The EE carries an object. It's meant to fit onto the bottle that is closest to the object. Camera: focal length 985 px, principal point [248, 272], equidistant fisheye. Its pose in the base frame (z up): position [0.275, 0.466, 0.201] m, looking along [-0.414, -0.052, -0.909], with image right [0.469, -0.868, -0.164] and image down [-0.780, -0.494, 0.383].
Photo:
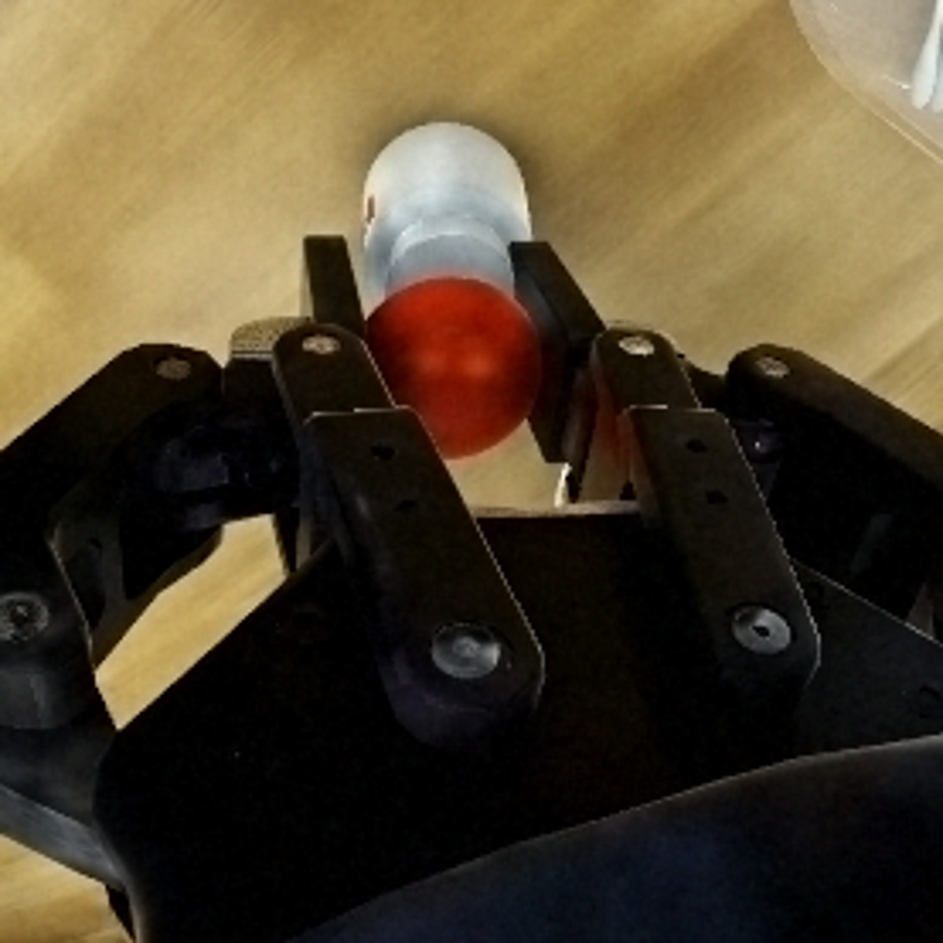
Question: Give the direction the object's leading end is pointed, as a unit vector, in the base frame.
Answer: [-0.05, 0.16, -0.99]

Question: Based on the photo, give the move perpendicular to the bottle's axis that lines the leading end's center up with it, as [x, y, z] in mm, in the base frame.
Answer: [4.9, 1.6, 0.0]

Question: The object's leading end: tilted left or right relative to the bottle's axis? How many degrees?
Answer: Left, 9°

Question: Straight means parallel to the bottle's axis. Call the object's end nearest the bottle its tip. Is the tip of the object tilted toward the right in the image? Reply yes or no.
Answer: no

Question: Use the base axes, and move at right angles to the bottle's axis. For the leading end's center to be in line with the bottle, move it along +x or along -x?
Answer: +x

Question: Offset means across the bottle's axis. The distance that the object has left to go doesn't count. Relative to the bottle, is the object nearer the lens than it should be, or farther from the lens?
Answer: Farther

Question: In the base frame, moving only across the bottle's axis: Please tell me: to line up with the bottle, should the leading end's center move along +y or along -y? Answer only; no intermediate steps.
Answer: +y

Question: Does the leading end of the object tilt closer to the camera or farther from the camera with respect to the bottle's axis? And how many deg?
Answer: Closer, 3°

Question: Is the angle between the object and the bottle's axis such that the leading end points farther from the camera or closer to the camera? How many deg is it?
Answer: Closer, 3°
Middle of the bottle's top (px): [450, 296]
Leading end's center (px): [443, 361]
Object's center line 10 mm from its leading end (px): [455, 395]
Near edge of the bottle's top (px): [447, 233]
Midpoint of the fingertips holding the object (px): [423, 288]
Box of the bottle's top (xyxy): [384, 234, 516, 355]
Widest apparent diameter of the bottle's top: 132 px
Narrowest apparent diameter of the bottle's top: 120 px
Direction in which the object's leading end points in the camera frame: [0.00, -0.42, 0.91]
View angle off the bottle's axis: 24°
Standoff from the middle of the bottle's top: 13.6 mm
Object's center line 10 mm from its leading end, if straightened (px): [444, 393]
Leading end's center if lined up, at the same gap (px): [452, 332]
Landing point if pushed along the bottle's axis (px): [442, 323]
